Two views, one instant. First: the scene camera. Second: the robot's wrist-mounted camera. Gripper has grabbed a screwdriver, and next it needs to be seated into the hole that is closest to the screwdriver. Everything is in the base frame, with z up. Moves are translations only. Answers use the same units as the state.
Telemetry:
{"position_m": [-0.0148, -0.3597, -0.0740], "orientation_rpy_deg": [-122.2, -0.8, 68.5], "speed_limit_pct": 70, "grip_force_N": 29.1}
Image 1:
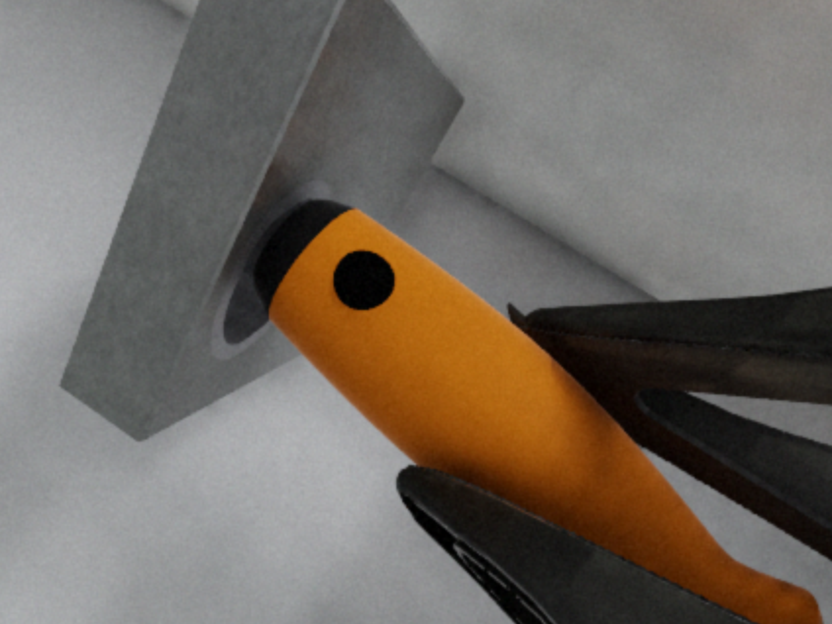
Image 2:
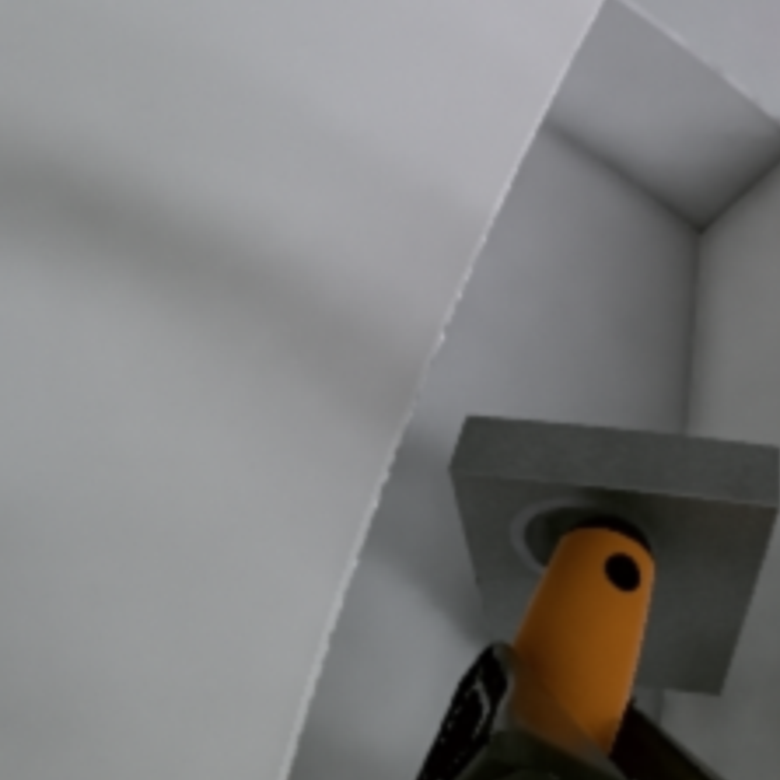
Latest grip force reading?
29.1 N
